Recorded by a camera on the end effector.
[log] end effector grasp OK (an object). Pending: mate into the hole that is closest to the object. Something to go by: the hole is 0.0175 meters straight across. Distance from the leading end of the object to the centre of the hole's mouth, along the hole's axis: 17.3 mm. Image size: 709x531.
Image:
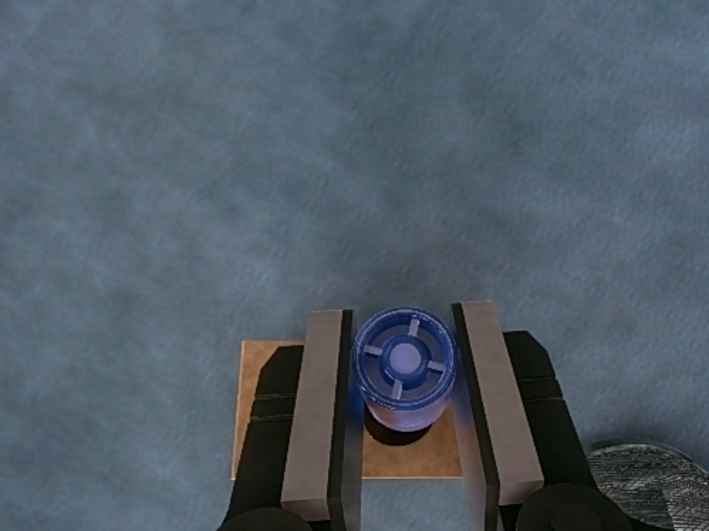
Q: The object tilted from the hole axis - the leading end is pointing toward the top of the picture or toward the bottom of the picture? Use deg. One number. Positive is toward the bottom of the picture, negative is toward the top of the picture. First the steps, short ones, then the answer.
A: Leading end at [407, 387]
30 mm back along its center line: [404, 356]
If it were straight, that would be at [407, 363]
The difference has a component of 7.8 px toward the top of the picture
At about 6.88 px/mm, that's 7.8 / 6.88 = 1.1 mm
Its rear end leans asin(1.1 / 30) = 2° that way, so its leading end points toward the bottom of the picture
Answer: 2

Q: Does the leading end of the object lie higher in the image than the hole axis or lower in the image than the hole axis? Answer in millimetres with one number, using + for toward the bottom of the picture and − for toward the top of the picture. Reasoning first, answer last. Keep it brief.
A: Leading end at [407, 387], hole at [397, 404]
Gap along the axis ≈ 17.3 mm
Pushed straight in, it lands at [407, 397]
Its miss has a component of 7.6 px toward the top of the picture
Scale that way ≈ 4.67 px/mm
Offset = 7.6 / 4.67 = 1.6 mm
Answer: -1.6
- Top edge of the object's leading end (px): [408, 346]
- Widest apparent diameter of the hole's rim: 82 px
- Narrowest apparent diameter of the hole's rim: 80 px
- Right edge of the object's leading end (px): [450, 388]
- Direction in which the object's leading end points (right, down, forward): [-0.04, 0.30, 0.95]
